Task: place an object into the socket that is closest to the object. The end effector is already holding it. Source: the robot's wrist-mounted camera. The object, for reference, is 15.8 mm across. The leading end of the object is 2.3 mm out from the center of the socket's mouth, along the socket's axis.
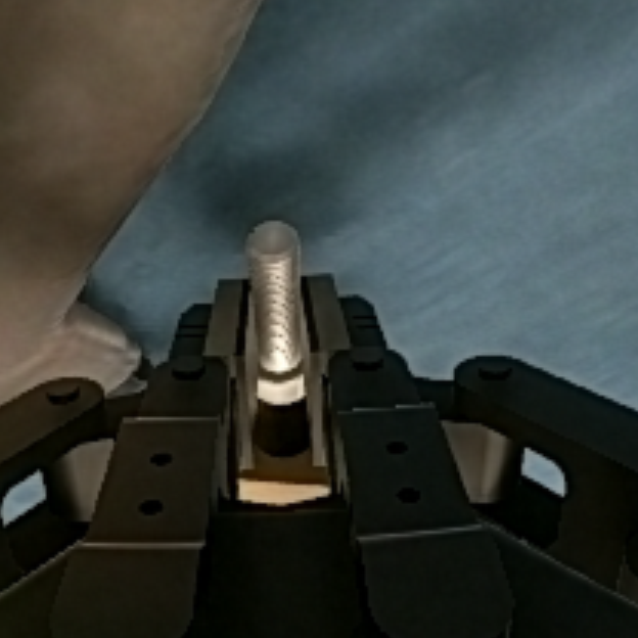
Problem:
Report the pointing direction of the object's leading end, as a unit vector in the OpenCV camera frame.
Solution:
[0.06, 0.68, 0.73]

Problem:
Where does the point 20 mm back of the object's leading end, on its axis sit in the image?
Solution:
(277, 328)

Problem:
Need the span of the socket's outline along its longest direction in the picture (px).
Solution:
74

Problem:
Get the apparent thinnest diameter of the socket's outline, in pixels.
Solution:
66

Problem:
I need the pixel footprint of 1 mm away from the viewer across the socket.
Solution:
4.0

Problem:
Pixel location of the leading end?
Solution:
(280, 375)

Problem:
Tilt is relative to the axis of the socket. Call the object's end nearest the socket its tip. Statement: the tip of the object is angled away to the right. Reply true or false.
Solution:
false

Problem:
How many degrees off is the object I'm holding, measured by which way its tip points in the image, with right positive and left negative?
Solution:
-9°

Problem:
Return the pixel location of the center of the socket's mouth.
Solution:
(285, 423)

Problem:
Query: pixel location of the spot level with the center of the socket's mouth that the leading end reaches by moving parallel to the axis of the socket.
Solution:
(282, 380)

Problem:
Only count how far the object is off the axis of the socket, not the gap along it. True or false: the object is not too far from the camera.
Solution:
False

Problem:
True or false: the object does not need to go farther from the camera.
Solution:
True

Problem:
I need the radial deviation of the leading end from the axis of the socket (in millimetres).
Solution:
11.0
